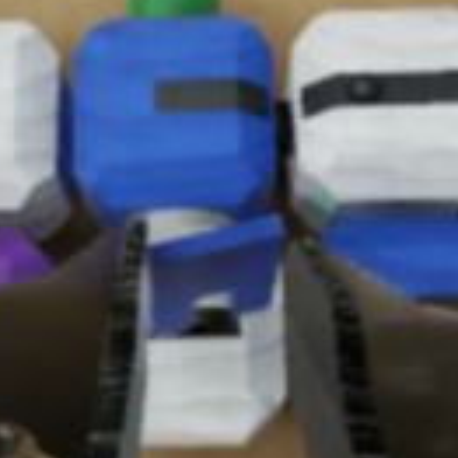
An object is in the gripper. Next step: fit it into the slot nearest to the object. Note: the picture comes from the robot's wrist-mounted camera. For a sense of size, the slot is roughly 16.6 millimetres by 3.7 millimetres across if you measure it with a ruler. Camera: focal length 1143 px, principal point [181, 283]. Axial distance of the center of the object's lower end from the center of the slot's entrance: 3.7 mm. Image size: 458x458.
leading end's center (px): [208, 320]
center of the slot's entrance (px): [177, 321]
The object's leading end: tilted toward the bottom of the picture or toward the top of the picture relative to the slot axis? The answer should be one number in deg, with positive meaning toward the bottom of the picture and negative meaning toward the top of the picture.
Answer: +13
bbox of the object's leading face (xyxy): [150, 299, 266, 342]
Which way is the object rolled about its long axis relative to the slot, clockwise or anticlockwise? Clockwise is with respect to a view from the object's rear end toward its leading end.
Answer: anticlockwise
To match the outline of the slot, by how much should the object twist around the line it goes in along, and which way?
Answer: Clockwise, 16°.
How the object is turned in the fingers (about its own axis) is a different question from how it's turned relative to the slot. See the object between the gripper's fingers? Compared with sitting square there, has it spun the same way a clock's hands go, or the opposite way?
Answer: It has spun the opposite way to a clock's hands, by 18°.
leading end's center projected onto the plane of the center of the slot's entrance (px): [208, 326]
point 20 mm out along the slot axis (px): [171, 289]
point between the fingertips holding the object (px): [211, 260]
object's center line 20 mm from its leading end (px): [215, 248]
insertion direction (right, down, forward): [0.03, 0.22, 0.97]
